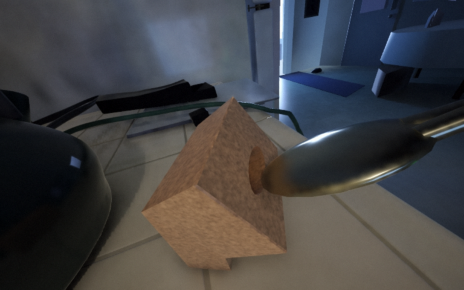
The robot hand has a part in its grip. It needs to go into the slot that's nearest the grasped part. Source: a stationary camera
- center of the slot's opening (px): [257, 167]
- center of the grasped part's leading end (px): [260, 180]
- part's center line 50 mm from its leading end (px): [389, 136]
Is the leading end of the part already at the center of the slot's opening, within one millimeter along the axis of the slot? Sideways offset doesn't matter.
yes
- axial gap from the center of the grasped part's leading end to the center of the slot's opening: 0.1 mm
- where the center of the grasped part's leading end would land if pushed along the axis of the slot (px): [260, 180]
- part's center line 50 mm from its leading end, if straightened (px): [387, 130]
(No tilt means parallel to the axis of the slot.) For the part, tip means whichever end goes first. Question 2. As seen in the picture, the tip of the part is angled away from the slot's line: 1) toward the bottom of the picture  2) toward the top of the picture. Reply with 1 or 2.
2
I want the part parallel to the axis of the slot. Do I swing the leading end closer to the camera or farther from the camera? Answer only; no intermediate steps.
farther
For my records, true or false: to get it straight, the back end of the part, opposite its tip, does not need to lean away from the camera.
True
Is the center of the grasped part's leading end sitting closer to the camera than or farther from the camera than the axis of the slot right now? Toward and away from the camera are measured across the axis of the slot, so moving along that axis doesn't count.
closer
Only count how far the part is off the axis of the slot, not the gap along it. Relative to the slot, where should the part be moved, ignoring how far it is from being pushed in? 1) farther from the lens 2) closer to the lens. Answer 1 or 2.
1
